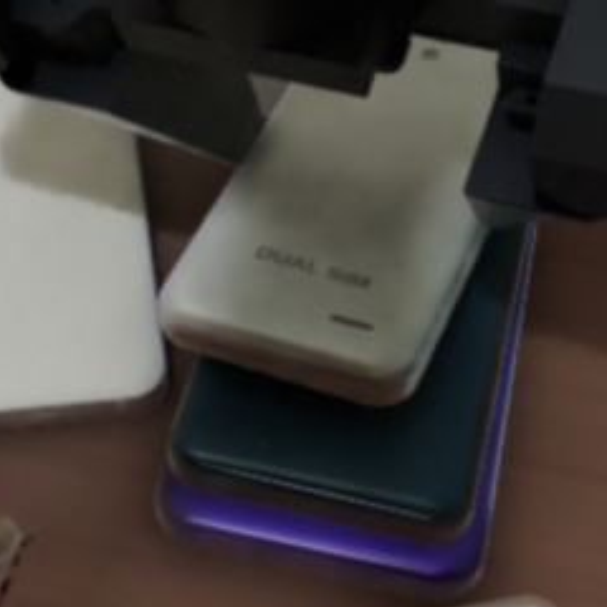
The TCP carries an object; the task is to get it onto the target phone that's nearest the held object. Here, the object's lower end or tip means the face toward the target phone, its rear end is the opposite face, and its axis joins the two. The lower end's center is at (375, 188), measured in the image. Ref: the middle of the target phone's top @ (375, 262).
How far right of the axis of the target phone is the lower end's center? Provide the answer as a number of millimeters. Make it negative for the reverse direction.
-2.3

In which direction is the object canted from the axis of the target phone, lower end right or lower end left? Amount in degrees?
5.1° right

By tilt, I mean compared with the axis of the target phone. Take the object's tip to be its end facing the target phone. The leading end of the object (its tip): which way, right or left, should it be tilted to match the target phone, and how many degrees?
Left, 5.1°

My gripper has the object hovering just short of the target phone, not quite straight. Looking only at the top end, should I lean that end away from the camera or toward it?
Toward the camera.

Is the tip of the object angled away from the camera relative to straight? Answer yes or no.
no

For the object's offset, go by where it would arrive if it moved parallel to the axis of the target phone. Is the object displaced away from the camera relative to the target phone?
Yes

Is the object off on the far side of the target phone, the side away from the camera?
Yes

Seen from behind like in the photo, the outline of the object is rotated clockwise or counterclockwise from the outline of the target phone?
clockwise
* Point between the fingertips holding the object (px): (365, 182)
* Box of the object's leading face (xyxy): [145, 12, 570, 417]
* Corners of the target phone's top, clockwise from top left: (304, 56), (550, 101), (467, 525), (161, 459)
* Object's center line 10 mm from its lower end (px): (375, 157)
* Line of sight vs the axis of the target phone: 43.3°
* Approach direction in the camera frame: [-0.04, 0.56, 0.83]
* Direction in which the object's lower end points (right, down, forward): [0.05, 0.60, 0.80]
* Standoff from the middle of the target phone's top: 7.1 mm
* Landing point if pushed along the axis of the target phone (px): (373, 209)
